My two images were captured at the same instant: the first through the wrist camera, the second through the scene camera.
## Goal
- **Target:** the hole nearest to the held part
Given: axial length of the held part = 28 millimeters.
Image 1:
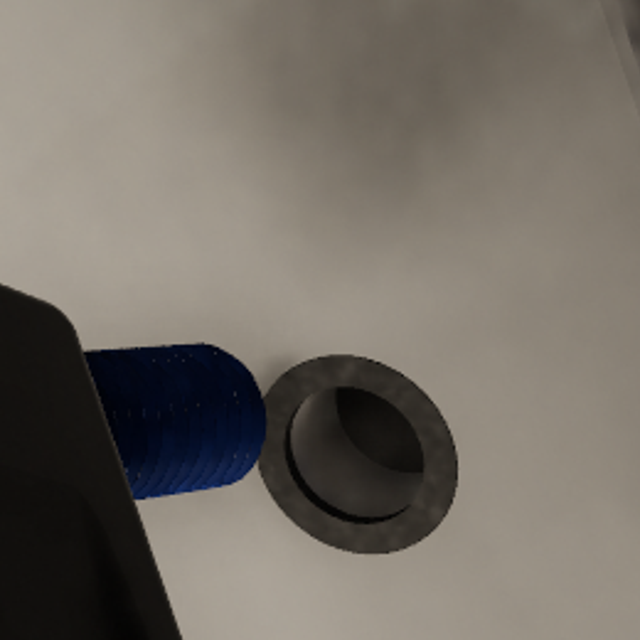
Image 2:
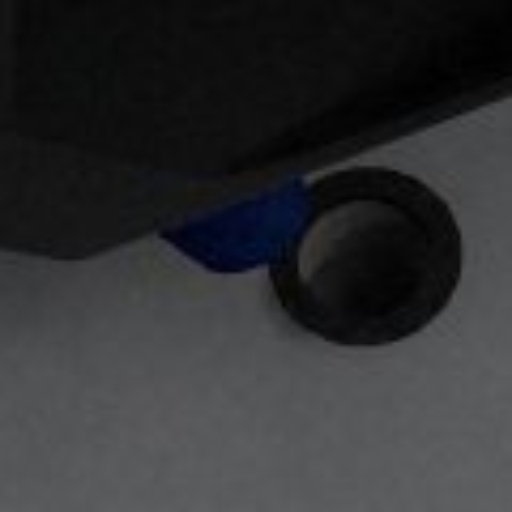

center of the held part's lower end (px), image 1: (204, 415)
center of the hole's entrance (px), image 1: (352, 455)
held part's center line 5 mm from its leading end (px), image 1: (154, 421)
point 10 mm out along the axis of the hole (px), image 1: (292, 514)
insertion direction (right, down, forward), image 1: [0.54, -0.23, 0.81]
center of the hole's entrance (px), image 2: (364, 255)
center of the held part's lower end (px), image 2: (242, 210)
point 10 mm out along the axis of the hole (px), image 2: (365, 193)
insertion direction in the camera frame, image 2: [0.18, 0.23, 0.96]
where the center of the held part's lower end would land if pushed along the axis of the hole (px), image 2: (255, 287)
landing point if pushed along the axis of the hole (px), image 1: (289, 348)
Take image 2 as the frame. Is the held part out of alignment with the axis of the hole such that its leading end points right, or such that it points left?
right
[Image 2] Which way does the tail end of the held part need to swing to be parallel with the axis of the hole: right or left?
right
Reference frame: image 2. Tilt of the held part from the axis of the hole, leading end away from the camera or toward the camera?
away
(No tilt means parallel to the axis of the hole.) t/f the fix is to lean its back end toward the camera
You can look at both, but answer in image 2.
false
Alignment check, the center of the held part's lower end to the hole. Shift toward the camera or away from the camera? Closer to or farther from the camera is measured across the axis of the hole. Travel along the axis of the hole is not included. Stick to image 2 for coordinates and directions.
away
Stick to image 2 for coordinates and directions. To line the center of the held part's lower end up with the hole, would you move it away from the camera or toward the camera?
away
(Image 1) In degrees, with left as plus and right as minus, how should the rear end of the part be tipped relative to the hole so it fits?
-11°
